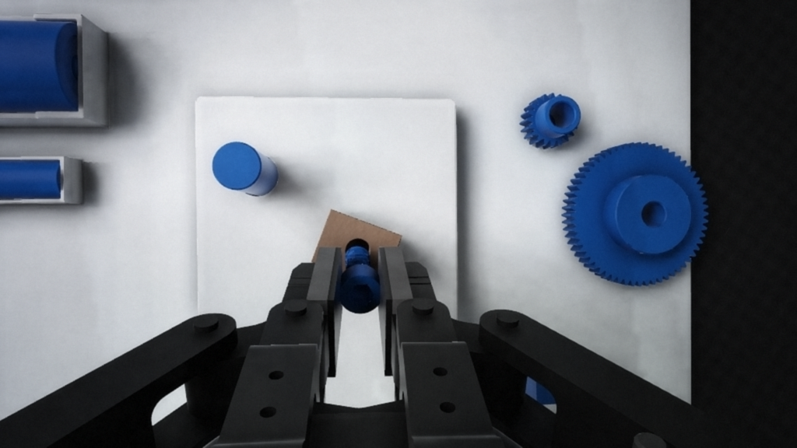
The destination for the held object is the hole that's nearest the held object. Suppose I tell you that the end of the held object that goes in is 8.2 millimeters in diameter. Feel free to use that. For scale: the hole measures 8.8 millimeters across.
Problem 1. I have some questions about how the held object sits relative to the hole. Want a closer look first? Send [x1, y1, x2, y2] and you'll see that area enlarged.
[300, 210, 400, 310]
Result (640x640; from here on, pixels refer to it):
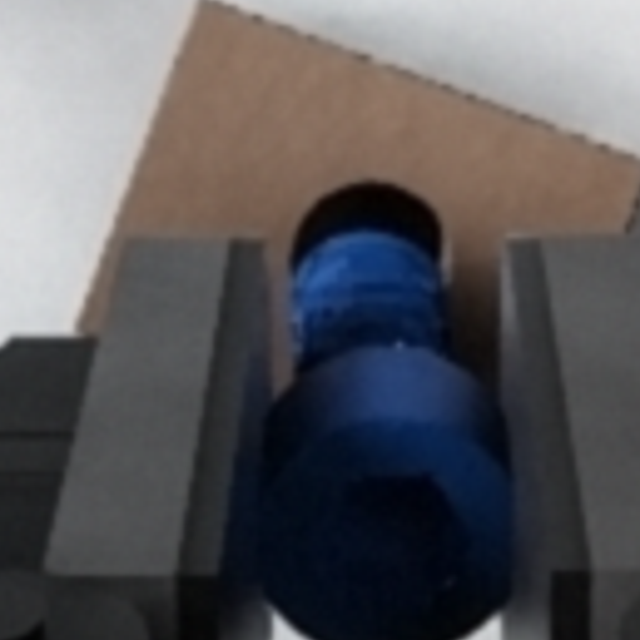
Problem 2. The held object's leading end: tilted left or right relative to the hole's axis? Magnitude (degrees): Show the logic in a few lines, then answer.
Leading end at [368, 297]
20 mm back along its center line: [383, 463]
If it were straight, that would be at [370, 328]
The difference has a component of 12.7 px right
At about 20.93 px/mm, that's 12.7 / 20.93 = 0.6 mm
Its back end leans asin(0.6 / 20) = 2° that way, so its leading end points left
Answer: Left, 2°
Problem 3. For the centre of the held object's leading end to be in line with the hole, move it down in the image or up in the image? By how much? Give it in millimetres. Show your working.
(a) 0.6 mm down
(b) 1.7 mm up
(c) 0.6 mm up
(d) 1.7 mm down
Leading end at [368, 297], hole at [371, 261]
Gap along the axis ≈ 3.8 mm
Pushed straight in, it lands at [367, 292]
Its miss has a component of 30.1 px down in the image
Scale that way ≈ 18.18 px/mm
Offset = 30.1 / 18.18 = 1.7 mm
Answer: b
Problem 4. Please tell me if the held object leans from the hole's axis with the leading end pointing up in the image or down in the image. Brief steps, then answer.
Leading end at [368, 297]
20 mm back along its center line: [383, 463]
If it were straight, that would be at [370, 328]
The difference has a component of 137.4 px down in the image
At about 20.84 px/mm, that's 137.4 / 20.84 = 6.6 mm
Its back end leans asin(6.6 / 20) = 19° that way, so its leading end points up in the image
Answer: Up
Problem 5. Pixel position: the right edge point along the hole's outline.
[452, 261]
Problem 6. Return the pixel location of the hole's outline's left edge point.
[289, 262]
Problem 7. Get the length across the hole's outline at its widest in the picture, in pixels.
163 px
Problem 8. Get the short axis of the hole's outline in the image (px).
159 px
